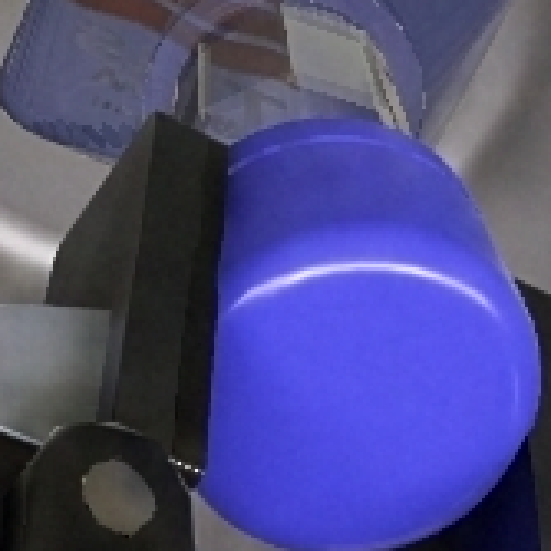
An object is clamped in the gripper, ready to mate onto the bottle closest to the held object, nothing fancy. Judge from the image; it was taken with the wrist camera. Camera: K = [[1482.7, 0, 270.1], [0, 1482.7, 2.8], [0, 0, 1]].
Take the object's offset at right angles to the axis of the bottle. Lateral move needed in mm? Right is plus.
-1 mm
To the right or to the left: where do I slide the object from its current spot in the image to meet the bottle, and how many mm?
To the left, 1 mm
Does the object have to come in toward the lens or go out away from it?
in
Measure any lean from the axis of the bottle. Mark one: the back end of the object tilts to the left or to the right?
right
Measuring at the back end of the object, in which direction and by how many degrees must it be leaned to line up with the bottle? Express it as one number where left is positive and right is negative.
+4°
